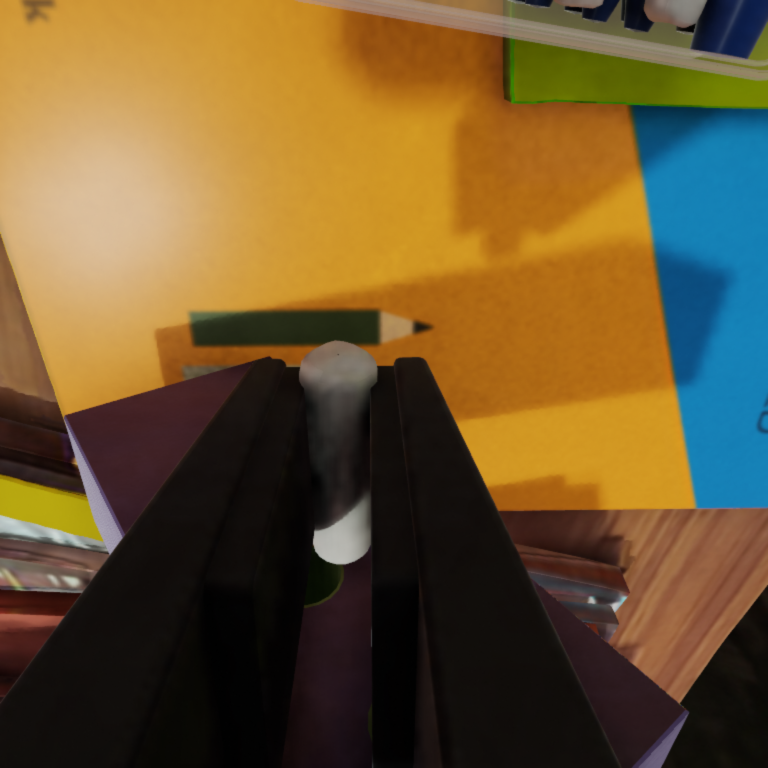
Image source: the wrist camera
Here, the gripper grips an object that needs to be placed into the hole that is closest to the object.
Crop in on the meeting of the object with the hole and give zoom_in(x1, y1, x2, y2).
zoom_in(210, 290, 550, 630)
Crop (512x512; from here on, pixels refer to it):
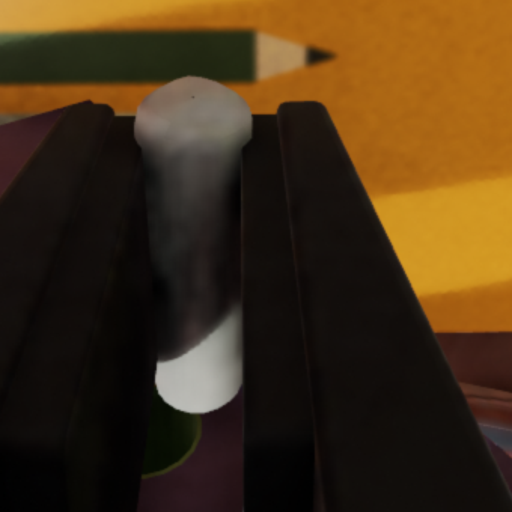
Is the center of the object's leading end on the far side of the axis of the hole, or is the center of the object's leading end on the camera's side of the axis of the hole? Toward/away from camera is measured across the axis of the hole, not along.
camera's side
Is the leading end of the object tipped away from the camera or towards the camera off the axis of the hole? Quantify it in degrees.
away, 1°
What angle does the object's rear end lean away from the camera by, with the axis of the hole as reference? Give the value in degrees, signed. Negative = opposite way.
-1
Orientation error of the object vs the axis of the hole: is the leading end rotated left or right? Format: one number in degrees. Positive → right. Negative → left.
0
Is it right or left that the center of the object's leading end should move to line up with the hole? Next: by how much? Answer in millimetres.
left, 5.8 mm
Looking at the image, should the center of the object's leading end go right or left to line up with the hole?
left
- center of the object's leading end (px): [199, 388]
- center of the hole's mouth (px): [140, 428]
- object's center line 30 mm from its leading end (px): [194, 117]
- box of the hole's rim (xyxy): [83, 386, 196, 474]
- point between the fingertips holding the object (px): [199, 231]
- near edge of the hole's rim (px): [140, 475]
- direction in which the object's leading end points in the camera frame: [-0.03, 0.85, 0.53]
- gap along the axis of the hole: 7.8 mm
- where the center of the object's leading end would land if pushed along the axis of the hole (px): [199, 443]
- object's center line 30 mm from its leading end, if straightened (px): [197, 113]
